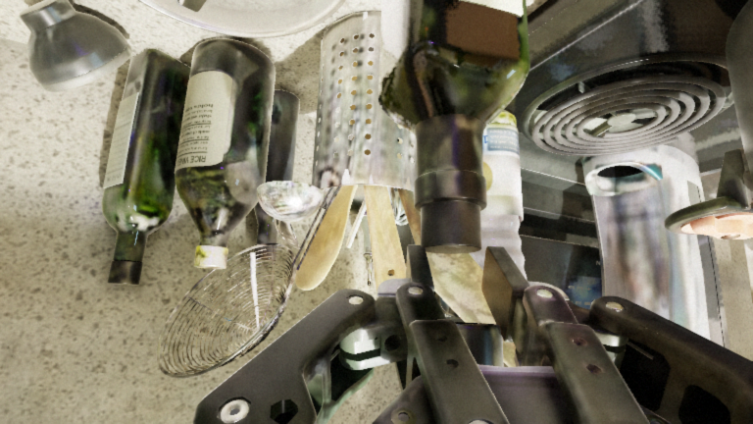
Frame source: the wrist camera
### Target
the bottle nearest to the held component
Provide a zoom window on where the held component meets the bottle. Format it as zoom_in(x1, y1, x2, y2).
zoom_in(380, 240, 550, 410)
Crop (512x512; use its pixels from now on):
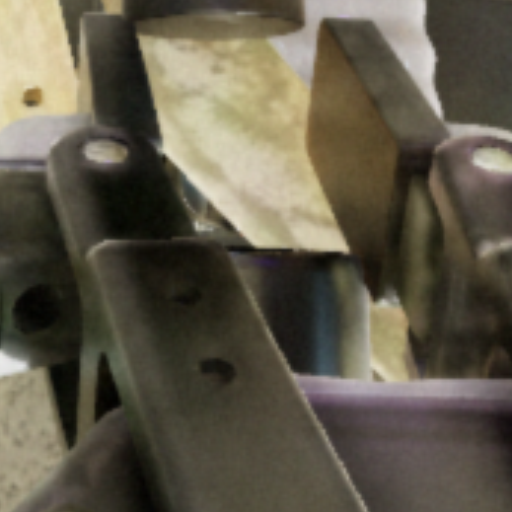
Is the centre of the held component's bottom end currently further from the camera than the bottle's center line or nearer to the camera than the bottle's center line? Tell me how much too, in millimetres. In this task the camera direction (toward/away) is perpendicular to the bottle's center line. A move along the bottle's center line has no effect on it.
Hard to tell from this view: somewhere between 13.0 mm nearer and 1.0 mm nearer. I'd look again from closer, or from another side.
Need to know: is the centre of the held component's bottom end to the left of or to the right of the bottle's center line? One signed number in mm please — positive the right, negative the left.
3.1
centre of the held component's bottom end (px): [241, 249]
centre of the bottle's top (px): [212, 28]
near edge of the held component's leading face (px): [242, 252]
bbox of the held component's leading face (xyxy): [122, 243, 365, 255]
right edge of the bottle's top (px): [307, 28]
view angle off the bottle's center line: 81 deg
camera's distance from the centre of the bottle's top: 16.7 cm
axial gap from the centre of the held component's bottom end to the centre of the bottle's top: 28.7 mm
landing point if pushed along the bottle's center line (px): [236, 23]
